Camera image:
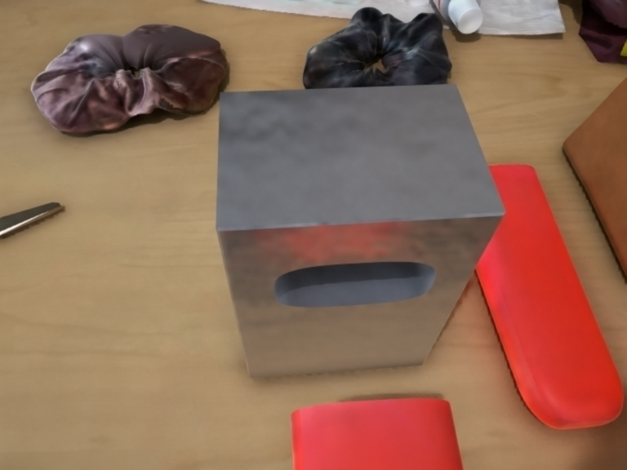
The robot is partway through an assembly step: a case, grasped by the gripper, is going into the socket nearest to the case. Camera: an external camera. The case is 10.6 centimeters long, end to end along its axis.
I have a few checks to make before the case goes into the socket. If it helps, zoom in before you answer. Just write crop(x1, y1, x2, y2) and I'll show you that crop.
crop(230, 190, 510, 470)
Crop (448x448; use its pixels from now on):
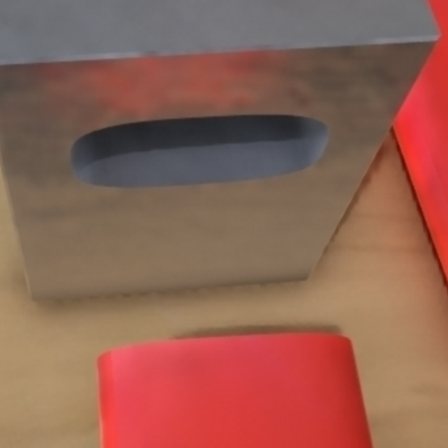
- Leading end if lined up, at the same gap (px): (228, 338)
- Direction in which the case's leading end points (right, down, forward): [-0.08, -0.79, 0.61]
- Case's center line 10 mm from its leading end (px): (233, 419)
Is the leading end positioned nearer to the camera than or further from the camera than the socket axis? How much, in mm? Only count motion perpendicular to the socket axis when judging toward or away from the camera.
Further, 9.8 mm
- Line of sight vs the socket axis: 61°
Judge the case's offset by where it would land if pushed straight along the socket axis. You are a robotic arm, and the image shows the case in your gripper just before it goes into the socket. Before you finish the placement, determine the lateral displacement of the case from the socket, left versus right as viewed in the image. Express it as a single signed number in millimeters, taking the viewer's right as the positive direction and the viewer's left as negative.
-1.2 mm
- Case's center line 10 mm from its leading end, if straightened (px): (233, 419)
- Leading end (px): (223, 356)
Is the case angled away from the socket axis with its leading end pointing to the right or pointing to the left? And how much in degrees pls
0°
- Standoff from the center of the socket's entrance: 33.4 mm
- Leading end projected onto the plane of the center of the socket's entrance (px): (197, 178)
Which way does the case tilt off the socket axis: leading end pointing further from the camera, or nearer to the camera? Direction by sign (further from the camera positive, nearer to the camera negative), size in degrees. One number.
2
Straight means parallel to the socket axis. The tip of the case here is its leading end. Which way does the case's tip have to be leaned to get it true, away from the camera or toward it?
Toward
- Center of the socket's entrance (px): (199, 152)
